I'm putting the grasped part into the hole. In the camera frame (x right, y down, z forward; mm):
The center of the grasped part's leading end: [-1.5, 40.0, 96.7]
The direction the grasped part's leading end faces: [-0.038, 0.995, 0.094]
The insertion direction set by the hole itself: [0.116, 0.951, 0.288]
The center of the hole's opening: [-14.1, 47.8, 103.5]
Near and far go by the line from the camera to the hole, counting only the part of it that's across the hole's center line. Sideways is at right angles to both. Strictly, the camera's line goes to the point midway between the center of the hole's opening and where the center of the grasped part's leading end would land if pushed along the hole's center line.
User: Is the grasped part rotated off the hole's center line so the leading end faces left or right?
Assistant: Left
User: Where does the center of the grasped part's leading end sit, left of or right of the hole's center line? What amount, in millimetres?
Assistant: Right, 12.5 mm
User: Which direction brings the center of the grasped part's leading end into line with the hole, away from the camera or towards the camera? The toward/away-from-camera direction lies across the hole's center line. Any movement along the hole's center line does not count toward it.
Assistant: Away
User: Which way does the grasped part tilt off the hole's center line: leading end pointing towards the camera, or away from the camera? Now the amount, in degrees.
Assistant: Towards, 10°
